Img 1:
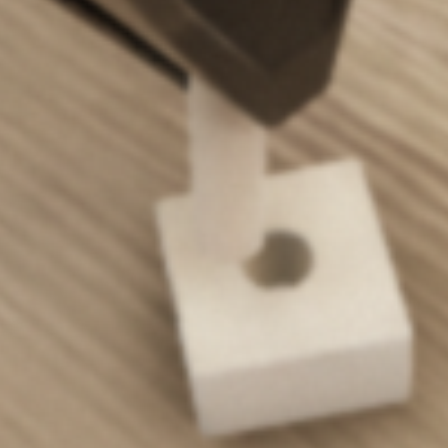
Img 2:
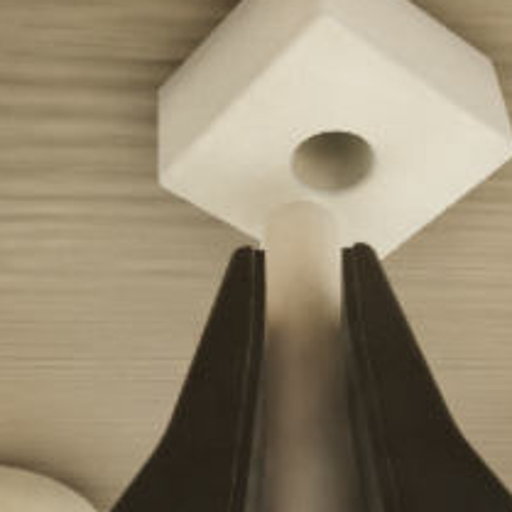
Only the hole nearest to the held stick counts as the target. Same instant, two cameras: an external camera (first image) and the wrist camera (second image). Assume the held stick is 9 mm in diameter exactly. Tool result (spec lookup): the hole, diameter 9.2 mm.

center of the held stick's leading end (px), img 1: (227, 241)
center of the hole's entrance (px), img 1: (277, 258)
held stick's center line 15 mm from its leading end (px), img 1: (227, 148)
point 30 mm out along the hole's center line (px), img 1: (261, 105)
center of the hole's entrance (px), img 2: (332, 166)
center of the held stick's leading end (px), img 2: (301, 233)
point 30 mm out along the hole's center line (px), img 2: (363, 375)
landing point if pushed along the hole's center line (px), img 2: (297, 198)
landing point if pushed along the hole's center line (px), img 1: (231, 267)
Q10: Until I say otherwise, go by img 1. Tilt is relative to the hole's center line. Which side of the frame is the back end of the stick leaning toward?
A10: Right
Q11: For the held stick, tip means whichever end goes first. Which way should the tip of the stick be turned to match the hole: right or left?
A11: Right
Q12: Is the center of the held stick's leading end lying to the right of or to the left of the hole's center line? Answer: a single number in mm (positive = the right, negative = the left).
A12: -6.0
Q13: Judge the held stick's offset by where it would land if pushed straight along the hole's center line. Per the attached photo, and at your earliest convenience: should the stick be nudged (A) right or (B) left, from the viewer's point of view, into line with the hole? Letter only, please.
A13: A
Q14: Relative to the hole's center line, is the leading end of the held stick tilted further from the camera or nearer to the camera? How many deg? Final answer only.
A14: 11° nearer
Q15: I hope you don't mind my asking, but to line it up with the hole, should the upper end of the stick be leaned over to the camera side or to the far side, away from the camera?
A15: Camera side
